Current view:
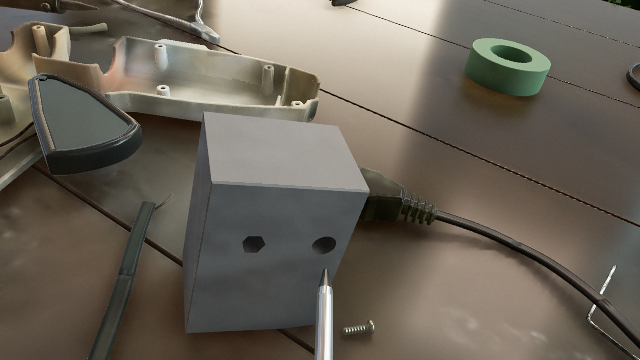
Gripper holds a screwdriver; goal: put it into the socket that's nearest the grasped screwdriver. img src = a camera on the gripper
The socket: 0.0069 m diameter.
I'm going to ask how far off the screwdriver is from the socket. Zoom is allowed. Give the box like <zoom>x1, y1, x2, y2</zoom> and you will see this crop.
<zoom>270, 200, 420, 350</zoom>
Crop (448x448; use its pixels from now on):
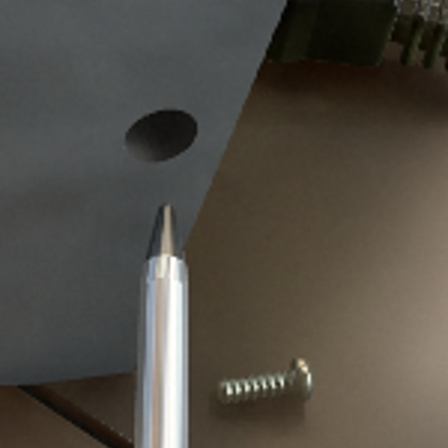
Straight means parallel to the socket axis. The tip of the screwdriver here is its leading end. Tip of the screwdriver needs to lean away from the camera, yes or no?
No
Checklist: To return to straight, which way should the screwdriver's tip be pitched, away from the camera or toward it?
The tip should be pitched 4° toward the camera.
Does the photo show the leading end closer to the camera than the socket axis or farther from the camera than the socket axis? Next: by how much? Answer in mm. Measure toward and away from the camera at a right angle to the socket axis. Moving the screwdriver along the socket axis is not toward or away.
5 mm farther
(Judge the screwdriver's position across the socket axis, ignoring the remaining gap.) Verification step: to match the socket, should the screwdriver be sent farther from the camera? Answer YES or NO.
NO
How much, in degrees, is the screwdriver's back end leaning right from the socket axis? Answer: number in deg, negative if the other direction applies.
-15
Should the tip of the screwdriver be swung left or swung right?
It should be swung left.
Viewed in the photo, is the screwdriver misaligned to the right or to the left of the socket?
Left
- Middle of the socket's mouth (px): [161, 136]
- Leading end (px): [166, 207]
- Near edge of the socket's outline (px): [153, 111]
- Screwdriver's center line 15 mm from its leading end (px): [163, 347]
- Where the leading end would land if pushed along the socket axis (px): [154, 173]
